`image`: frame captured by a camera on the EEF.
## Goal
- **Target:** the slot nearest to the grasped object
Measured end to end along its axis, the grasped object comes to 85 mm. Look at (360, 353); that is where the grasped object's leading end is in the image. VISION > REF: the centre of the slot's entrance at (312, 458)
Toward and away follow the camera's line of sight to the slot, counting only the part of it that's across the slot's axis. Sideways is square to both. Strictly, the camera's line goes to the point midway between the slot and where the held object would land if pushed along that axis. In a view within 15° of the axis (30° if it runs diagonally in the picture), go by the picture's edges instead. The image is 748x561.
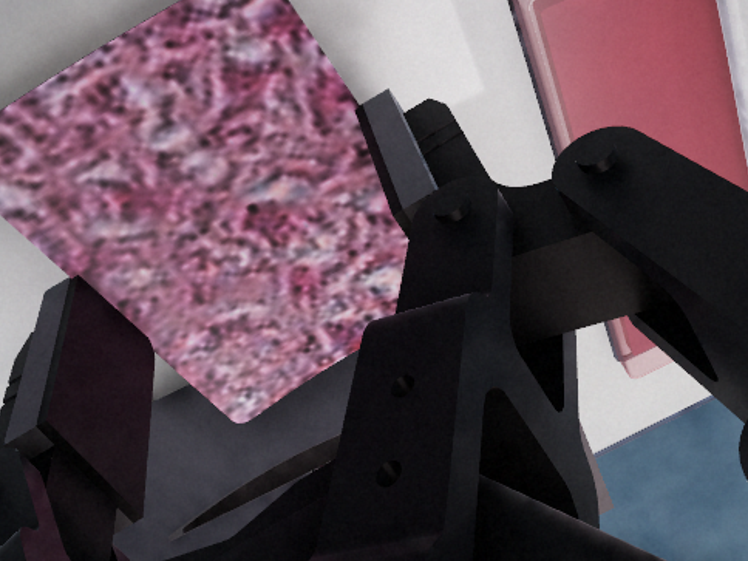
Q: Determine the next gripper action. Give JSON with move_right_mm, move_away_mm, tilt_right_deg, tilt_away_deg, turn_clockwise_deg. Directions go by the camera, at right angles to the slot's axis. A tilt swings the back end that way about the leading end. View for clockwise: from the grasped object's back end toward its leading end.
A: {"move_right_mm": -18.9, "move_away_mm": -0.7, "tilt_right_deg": 6, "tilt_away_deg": -4, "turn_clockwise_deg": 0}
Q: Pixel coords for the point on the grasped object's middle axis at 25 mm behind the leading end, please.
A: (297, 282)
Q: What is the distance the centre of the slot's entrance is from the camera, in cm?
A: 20.6 cm
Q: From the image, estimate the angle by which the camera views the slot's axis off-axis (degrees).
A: 35
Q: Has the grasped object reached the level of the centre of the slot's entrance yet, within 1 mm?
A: No
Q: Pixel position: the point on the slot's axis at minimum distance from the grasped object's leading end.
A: (282, 419)
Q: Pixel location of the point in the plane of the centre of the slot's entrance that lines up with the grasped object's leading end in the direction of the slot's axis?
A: (385, 393)
